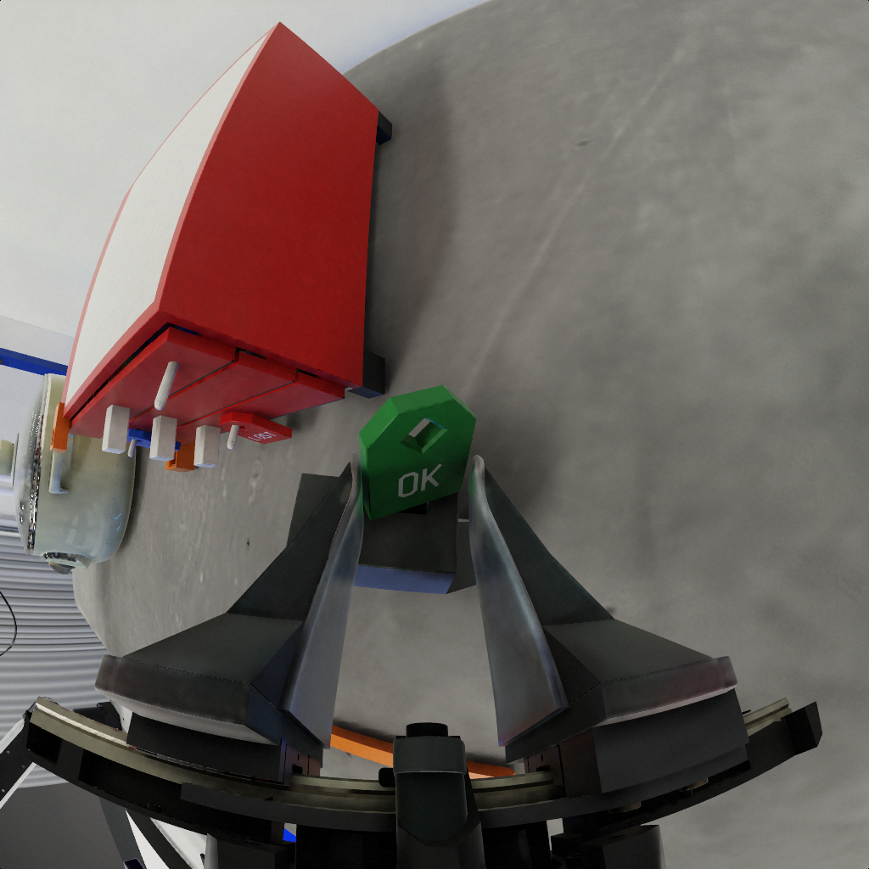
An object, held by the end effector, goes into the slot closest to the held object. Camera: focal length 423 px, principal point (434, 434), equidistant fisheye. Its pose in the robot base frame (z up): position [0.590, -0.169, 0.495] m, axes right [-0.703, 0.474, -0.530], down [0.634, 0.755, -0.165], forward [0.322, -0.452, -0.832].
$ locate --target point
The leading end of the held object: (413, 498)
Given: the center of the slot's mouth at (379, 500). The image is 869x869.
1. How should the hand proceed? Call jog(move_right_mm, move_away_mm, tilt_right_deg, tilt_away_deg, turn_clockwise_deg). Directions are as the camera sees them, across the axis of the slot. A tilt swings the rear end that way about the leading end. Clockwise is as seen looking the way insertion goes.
jog(-10.7, 1.8, -1, -11, 28)
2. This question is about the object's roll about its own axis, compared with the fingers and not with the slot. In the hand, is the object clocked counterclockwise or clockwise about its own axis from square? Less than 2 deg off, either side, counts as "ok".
counterclockwise
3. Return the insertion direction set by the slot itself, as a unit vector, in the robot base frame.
[0.67, 0.00, -0.74]
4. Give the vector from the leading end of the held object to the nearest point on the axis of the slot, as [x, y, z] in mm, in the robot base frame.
[6.6, -6.3, 5.9]
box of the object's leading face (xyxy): [363, 477, 461, 521]
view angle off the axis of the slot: 24 deg
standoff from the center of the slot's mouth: 5.3 mm
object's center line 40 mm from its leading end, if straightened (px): (420, 423)
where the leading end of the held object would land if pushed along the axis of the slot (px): (413, 505)
